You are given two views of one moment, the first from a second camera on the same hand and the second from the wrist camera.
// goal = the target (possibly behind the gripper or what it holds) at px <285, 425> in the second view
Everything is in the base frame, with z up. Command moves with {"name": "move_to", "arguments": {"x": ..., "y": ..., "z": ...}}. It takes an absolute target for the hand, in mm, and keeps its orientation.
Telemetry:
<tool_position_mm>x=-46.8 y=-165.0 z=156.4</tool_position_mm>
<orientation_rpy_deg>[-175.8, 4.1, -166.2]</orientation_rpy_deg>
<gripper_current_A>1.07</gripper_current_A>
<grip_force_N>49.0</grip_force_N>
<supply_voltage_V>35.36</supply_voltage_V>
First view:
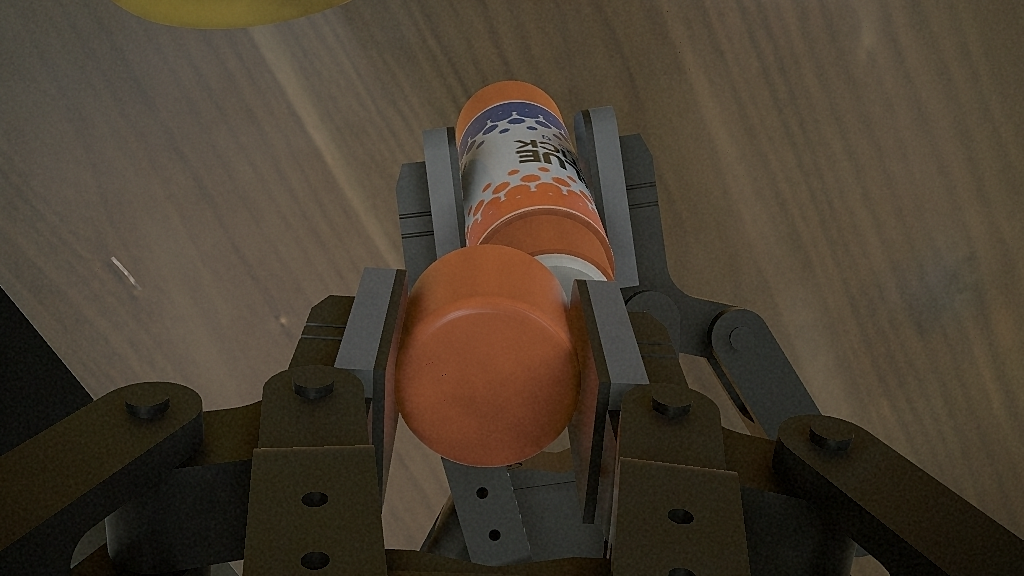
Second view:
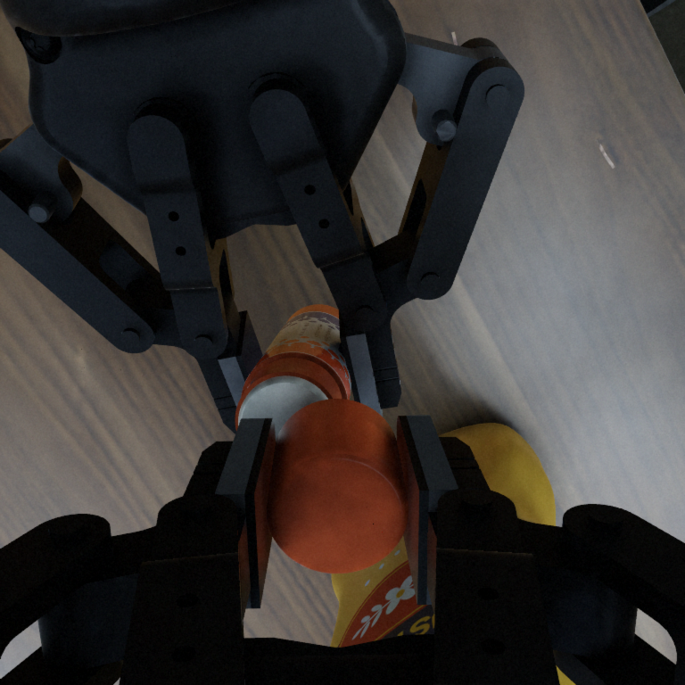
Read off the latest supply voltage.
35.36 V
